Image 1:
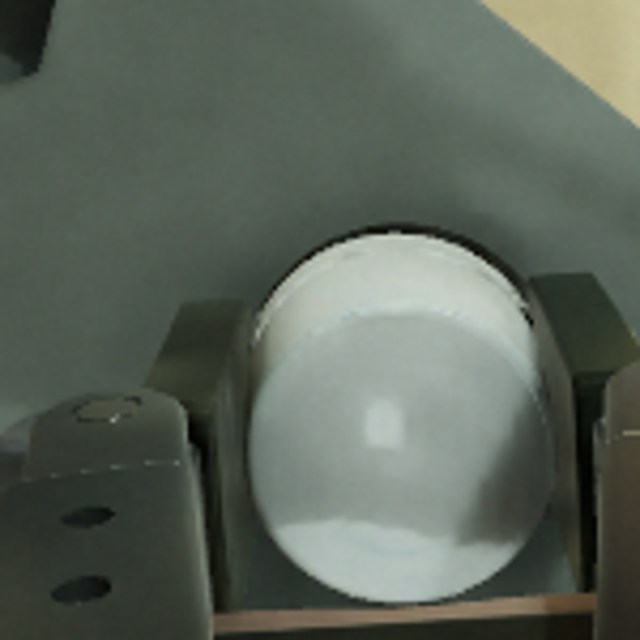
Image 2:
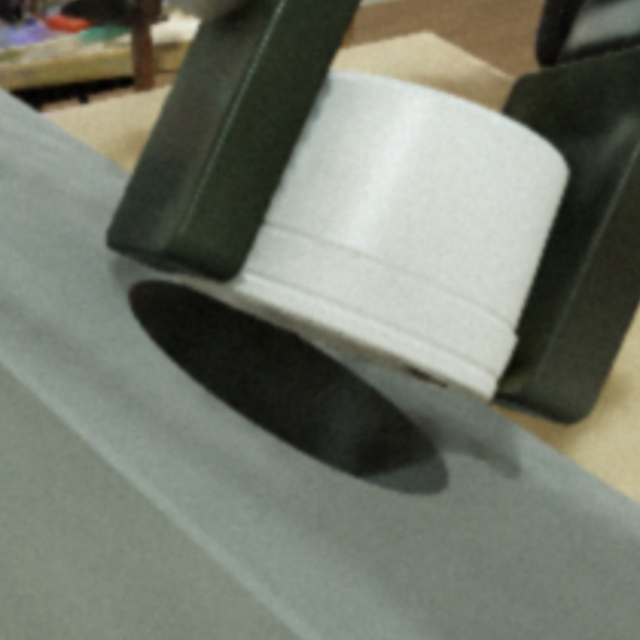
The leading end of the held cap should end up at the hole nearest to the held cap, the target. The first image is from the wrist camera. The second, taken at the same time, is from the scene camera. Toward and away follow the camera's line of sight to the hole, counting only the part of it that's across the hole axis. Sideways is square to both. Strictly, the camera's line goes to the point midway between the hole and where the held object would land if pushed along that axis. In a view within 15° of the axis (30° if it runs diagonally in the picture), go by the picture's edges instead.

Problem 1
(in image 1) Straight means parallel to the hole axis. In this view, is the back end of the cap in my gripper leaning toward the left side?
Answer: No

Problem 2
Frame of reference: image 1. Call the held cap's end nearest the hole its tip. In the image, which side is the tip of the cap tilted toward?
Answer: Left

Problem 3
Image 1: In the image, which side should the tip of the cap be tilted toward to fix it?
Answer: Right

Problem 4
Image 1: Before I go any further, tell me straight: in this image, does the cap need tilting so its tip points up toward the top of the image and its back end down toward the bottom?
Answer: No

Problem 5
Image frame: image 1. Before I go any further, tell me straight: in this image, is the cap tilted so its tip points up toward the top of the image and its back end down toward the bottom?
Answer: Yes
